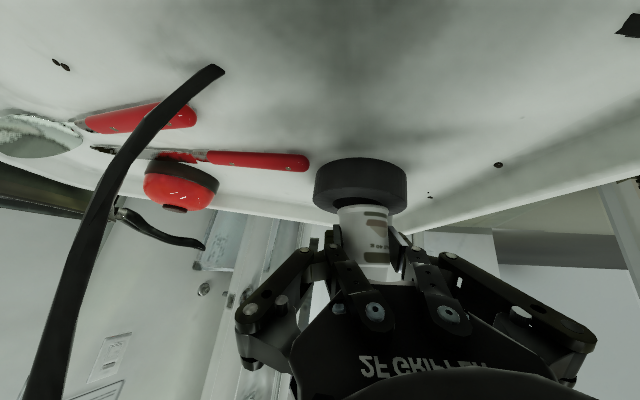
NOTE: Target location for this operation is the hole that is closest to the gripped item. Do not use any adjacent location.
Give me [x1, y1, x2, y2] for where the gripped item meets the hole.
[290, 160, 420, 290]
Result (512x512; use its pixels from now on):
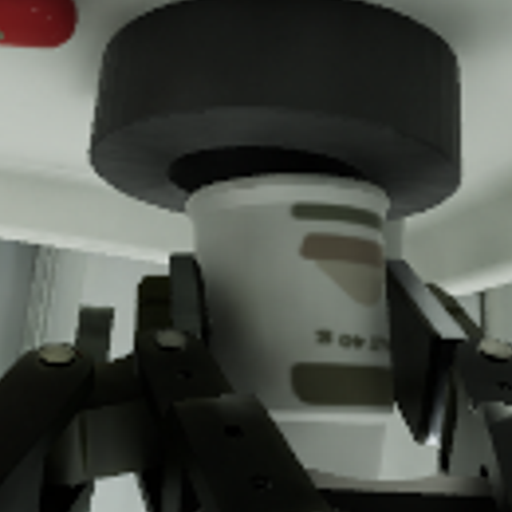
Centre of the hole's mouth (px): (265, 181)
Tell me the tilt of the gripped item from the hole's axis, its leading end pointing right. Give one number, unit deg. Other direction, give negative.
-5
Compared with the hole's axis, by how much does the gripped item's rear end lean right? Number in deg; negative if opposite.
5
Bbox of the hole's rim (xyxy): [167, 146, 368, 209]
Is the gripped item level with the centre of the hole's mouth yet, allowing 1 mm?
No
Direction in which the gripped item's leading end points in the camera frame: [0.03, -0.95, 0.30]
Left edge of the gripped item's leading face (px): (186, 202)
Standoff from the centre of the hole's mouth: 6.3 mm
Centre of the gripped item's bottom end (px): (284, 200)
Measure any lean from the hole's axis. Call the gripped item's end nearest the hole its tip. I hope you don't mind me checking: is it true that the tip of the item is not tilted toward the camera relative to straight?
No
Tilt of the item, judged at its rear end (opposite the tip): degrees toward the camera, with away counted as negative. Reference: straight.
-2°
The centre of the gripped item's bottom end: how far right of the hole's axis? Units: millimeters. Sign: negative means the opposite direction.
4.6
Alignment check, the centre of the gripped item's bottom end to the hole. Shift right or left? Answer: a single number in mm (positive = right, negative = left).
-4.6
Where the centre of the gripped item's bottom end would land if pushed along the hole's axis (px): (285, 174)
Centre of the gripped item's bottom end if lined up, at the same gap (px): (263, 207)
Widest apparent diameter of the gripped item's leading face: 201 px
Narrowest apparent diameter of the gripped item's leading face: 49 px
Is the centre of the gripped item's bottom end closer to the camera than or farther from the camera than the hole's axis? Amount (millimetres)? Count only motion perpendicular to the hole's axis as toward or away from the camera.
Can't tell exactly from this view: somewhere between 17.0 mm closer and 4.0 mm closer. A closer look or another angle would help.
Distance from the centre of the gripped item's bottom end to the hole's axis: 7.7 mm
